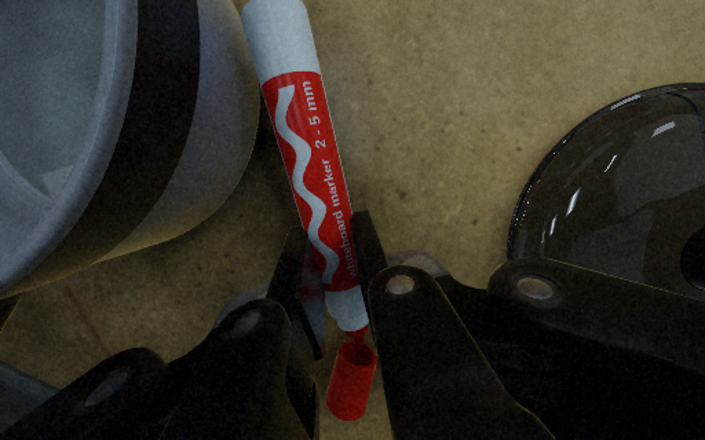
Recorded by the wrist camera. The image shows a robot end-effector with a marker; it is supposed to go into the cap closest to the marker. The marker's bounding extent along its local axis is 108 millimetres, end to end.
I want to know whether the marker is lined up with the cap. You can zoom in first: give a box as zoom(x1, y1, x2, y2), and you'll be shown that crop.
zoom(280, 250, 460, 430)
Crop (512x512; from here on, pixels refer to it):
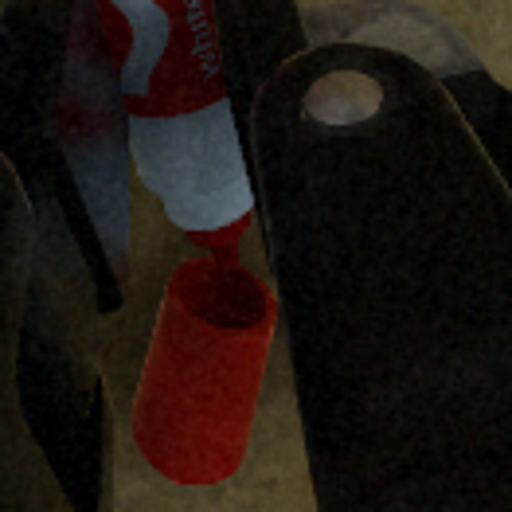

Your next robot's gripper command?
Tilt the marker's tail end 24° to the right and 11° away from the viewer, pivoting on its leading end. Move the marker 7.1 mm away from the viewer. Then guide it straight in.

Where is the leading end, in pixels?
(228, 259)

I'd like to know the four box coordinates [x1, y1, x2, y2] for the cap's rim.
[177, 262, 267, 329]

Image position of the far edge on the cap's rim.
(229, 265)

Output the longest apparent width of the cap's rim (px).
93

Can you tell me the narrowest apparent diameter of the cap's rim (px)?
61

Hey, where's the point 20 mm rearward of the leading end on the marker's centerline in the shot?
(193, 129)

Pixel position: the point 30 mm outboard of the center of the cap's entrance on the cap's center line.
(270, 103)

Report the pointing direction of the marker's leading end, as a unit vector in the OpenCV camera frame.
[0.22, 0.95, 0.23]

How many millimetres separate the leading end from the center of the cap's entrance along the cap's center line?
10.2 mm

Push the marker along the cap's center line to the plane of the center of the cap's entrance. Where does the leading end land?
(211, 327)

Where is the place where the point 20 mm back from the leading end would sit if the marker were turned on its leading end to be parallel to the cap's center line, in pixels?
(262, 121)

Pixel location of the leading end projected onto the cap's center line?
(238, 230)
